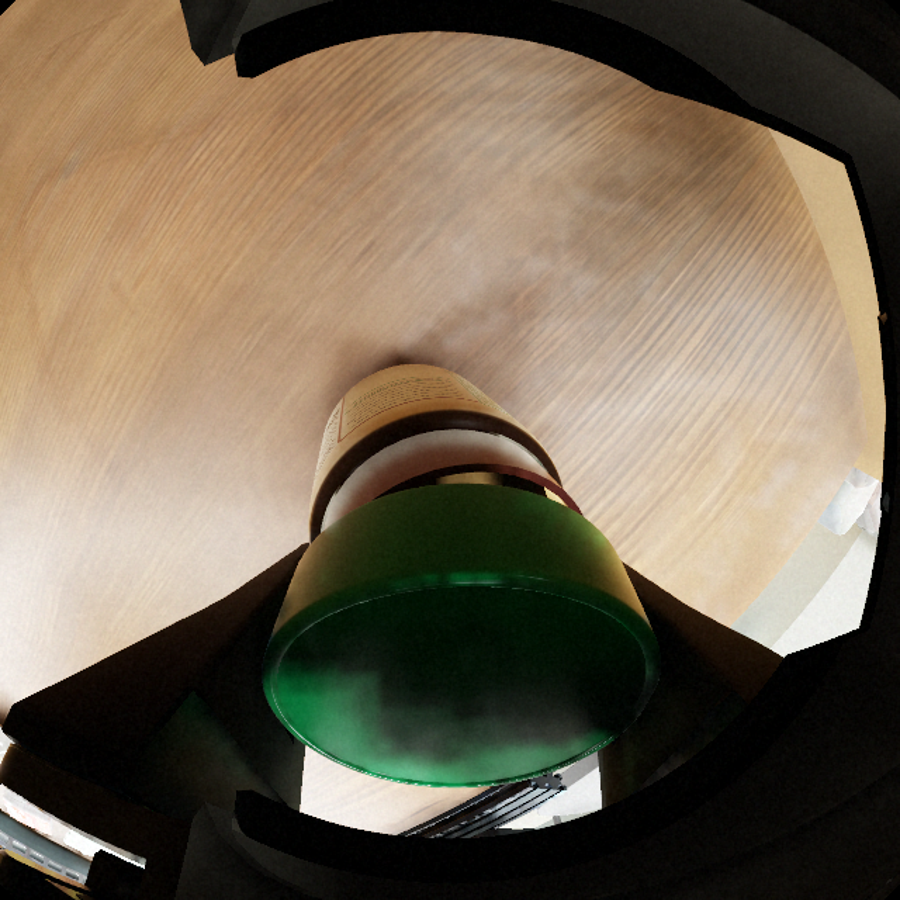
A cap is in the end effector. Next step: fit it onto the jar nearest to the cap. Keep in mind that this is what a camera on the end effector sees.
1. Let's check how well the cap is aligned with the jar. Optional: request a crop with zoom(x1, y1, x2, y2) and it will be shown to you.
zoom(110, 290, 650, 830)
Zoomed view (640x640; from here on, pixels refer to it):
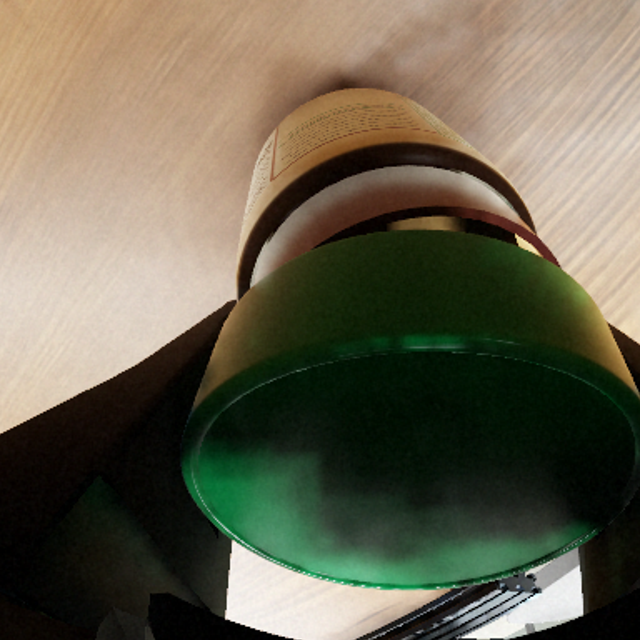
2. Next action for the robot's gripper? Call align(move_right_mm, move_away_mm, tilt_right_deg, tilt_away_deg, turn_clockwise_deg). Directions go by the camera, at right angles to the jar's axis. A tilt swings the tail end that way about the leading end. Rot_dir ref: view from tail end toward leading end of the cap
align(3.4, -2.0, 12, 1, 0)
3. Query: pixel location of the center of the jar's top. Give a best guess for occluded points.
(420, 359)
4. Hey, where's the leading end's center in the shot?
(415, 405)
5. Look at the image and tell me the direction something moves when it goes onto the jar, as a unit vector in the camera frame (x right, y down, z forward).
[-0.21, -0.37, 0.90]
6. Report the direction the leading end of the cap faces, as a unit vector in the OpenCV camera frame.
[-0.01, -0.41, 0.91]
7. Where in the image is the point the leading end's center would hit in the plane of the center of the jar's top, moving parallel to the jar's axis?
(404, 372)
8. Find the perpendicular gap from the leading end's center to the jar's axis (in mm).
4.0 mm
